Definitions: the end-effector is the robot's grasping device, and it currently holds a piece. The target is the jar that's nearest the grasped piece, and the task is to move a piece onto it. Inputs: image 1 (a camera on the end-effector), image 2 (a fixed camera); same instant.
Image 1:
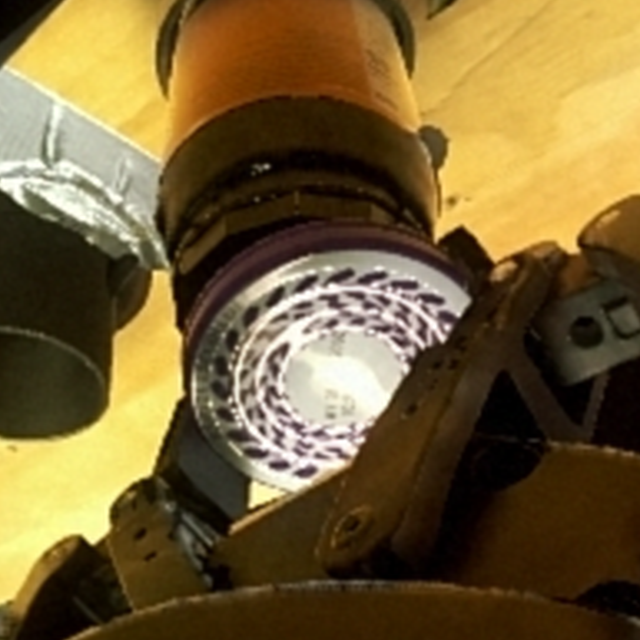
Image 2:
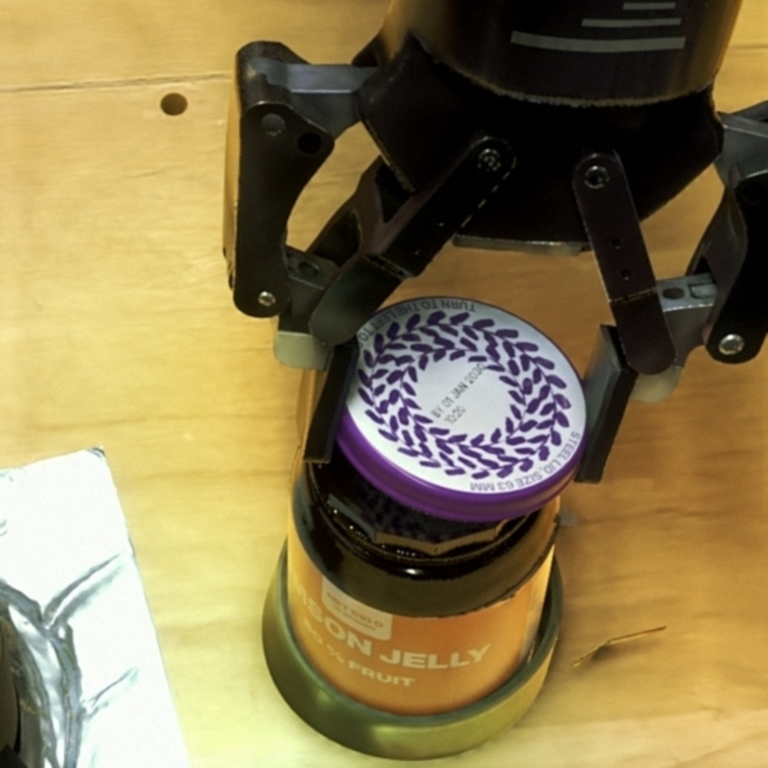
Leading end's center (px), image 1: (338, 359)
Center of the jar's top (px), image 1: (306, 313)
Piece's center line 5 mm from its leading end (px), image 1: (341, 373)
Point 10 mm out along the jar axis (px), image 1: (309, 348)
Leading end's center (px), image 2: (455, 416)
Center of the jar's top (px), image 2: (430, 436)
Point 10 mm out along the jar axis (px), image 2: (432, 418)
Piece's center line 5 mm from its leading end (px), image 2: (460, 404)
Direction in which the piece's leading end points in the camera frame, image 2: [-0.21, 0.63, 0.75]
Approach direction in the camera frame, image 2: [-0.03, 0.46, 0.89]
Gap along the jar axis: 15 mm
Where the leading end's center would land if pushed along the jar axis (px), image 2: (452, 442)
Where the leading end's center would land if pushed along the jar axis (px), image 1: (332, 308)
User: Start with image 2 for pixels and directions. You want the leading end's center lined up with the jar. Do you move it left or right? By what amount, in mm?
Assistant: Left, 6 mm
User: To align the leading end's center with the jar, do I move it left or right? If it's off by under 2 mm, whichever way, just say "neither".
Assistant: Left
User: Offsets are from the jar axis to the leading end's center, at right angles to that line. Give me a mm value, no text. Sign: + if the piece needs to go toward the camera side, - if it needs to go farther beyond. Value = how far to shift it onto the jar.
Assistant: -1
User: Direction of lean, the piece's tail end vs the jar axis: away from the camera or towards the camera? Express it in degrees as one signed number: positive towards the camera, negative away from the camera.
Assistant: -13.9
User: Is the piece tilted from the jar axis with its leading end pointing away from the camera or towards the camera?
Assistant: Towards
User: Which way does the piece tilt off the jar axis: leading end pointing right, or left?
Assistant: Left
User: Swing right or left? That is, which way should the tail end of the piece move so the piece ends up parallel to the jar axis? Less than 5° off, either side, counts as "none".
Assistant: Left
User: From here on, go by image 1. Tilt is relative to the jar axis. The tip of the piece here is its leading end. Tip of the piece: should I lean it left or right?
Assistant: Right.
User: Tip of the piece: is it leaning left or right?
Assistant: Left.
